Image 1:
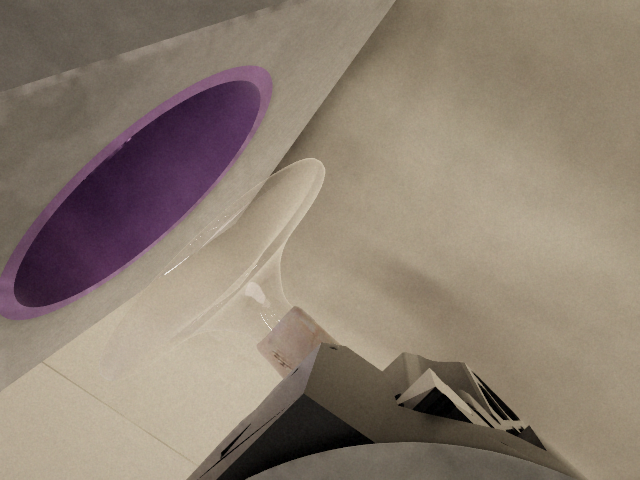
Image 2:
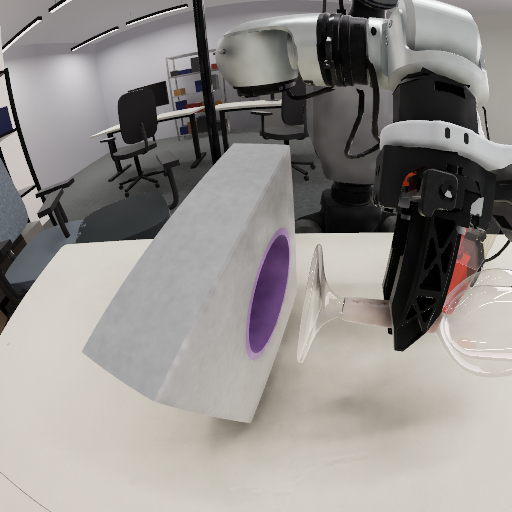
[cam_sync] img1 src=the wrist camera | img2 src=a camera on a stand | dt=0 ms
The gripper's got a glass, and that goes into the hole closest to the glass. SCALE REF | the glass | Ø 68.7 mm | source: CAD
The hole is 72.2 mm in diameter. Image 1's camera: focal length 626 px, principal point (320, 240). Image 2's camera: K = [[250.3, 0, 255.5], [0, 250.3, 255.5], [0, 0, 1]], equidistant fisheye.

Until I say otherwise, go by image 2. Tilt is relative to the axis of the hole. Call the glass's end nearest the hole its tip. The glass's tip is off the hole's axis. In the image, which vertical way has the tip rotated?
Down
